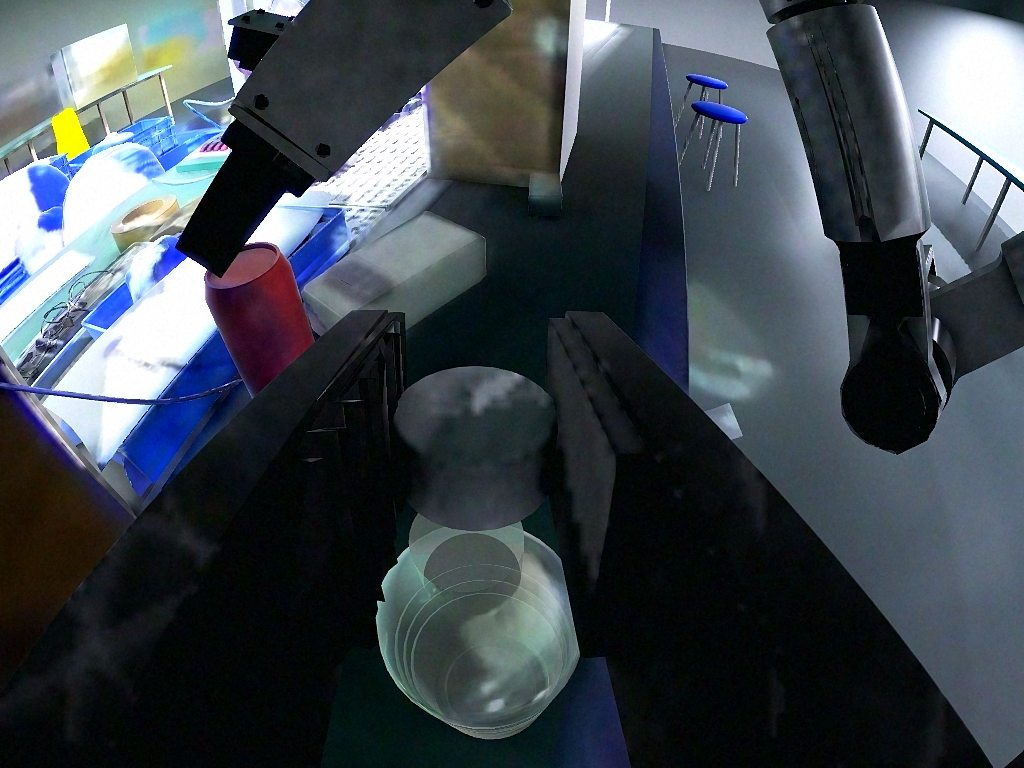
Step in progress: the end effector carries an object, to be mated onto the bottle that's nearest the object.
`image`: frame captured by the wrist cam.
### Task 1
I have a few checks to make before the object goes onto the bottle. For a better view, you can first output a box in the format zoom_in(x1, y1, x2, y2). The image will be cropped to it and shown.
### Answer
zoom_in(340, 350, 650, 660)
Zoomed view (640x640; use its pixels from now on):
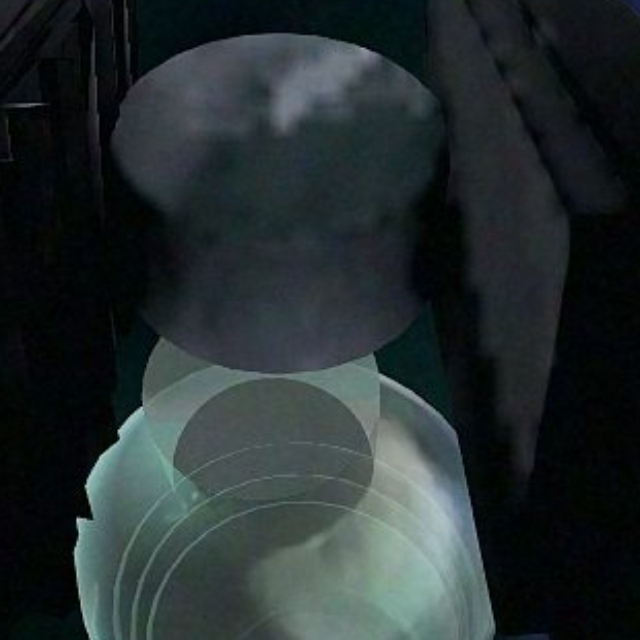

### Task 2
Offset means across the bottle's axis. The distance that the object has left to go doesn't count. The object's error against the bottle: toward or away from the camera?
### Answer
Away

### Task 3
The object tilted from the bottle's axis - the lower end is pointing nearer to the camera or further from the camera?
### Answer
nearer

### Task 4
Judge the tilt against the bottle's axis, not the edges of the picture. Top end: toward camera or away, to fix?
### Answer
toward

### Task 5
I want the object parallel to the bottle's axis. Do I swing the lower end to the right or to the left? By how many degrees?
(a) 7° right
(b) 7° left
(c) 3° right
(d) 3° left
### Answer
c

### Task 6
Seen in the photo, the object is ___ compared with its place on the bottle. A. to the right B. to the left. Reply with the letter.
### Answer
A

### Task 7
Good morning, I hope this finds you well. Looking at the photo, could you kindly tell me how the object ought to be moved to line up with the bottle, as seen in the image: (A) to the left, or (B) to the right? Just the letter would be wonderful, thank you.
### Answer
A
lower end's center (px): (279, 260)
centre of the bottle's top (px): (260, 388)
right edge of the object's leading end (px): (434, 248)
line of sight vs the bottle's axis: 25°
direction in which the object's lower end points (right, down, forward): [-0.04, 0.83, 0.55]
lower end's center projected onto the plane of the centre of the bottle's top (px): (288, 355)
